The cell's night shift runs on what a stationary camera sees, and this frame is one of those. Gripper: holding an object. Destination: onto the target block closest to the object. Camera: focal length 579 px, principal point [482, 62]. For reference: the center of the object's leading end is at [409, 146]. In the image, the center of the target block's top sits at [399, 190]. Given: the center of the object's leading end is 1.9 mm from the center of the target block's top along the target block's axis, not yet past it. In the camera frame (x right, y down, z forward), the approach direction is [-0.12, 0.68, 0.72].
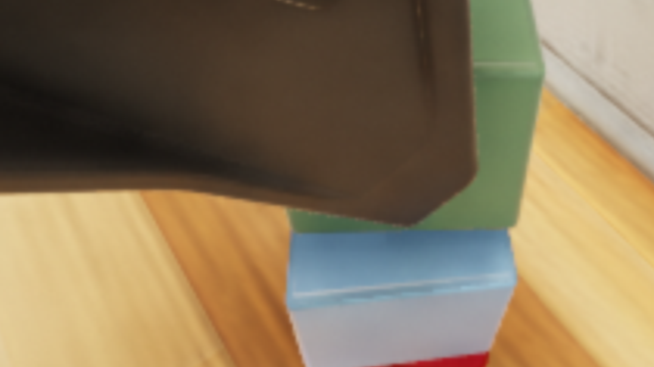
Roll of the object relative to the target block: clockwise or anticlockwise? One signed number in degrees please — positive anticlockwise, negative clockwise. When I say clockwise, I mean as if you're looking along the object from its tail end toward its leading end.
-5
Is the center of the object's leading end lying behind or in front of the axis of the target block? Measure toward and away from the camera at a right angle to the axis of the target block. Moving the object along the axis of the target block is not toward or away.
Behind
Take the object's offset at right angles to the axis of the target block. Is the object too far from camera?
Yes
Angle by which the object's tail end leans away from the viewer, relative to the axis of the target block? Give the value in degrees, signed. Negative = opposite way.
4
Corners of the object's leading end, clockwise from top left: [322, 76], [500, 76], [519, 232], [289, 238]
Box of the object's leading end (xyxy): [289, 76, 519, 238]
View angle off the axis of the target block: 31°
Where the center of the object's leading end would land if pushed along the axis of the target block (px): [409, 153]
